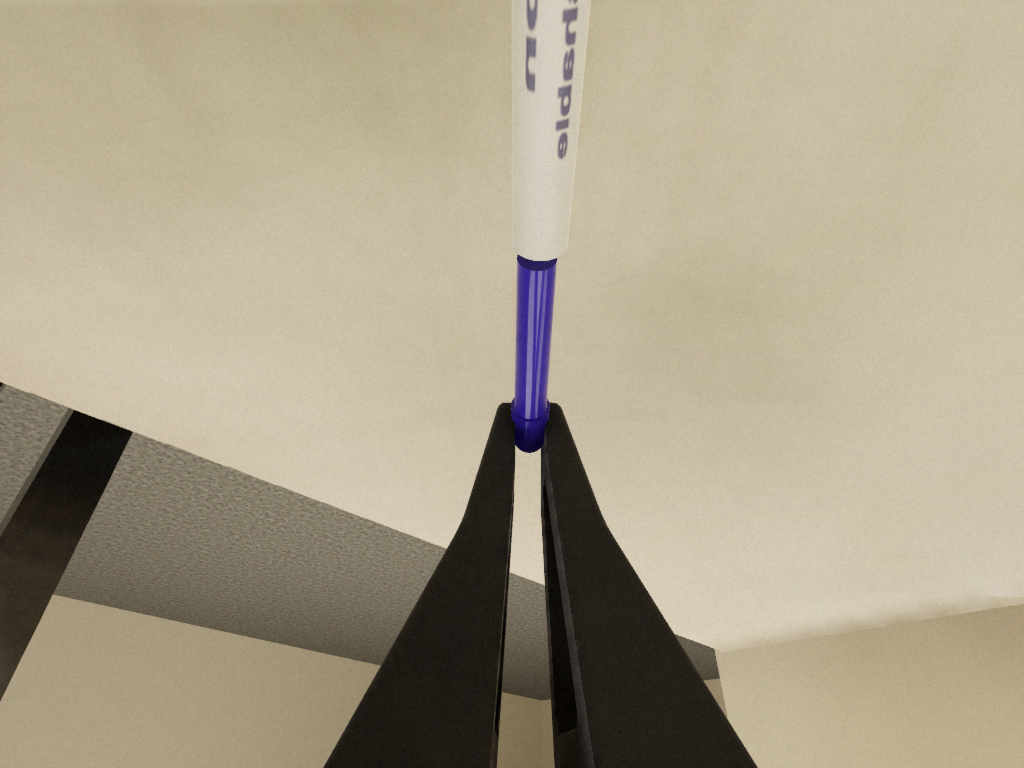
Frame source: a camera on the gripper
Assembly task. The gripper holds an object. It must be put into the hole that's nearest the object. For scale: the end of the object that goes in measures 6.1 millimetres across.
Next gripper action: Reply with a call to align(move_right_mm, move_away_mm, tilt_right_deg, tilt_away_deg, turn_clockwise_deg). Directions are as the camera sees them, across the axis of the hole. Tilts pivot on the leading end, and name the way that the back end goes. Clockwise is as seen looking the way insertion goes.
align(0.3, 0.7, 0, 1, 0)
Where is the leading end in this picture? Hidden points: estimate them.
(537, 258)
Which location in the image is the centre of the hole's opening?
(539, 242)
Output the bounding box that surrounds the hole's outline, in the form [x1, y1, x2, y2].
[516, 228, 563, 257]
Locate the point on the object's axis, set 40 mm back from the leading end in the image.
(530, 416)
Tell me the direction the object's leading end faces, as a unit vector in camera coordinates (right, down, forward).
[0.00, -0.63, -0.77]
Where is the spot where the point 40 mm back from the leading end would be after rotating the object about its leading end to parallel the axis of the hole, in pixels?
(530, 412)
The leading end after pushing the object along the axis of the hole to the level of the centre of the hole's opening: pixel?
(537, 245)
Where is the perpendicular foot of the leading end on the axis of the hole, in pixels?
(539, 255)
